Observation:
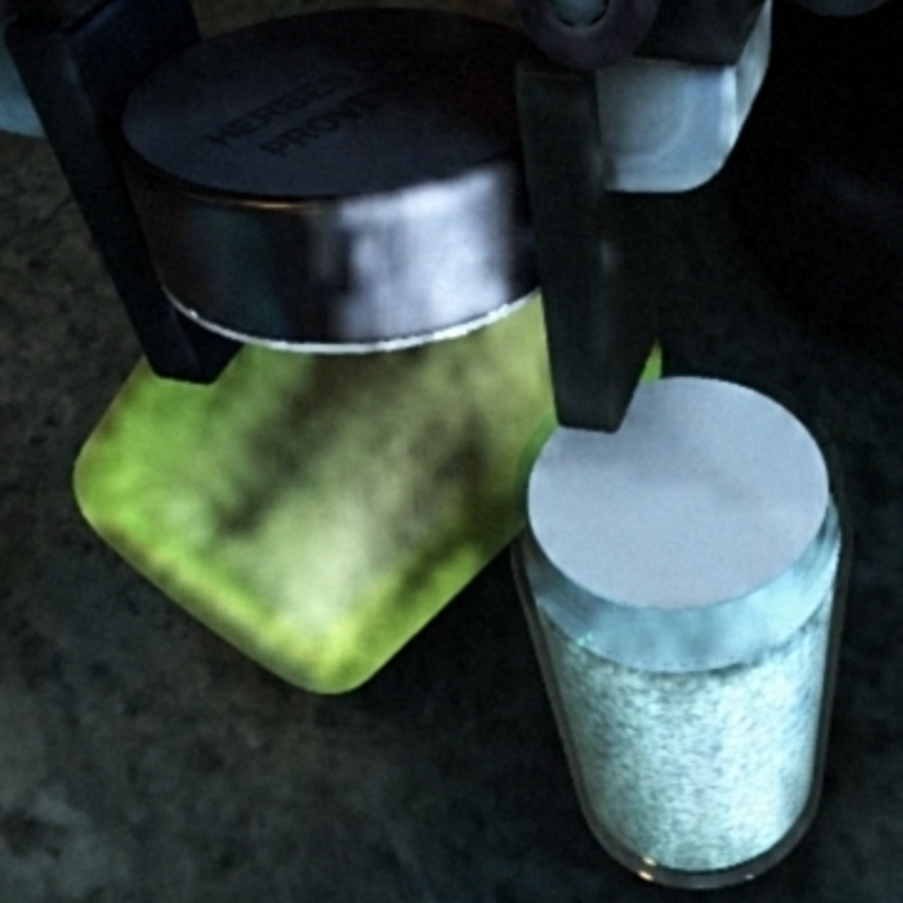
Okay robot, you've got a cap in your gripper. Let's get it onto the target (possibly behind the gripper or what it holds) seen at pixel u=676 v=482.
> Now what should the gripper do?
Tilt the cap's top 5° left and 11° to the near side, pivoting on its lower end. Shift the cap 27.4 mm right and 18.9 mm to the near side. Then guide it straight on.
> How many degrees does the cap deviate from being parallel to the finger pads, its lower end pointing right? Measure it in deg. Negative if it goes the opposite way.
-1
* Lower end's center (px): [375, 237]
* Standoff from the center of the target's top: 25.9 mm
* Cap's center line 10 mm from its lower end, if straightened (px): [346, 151]
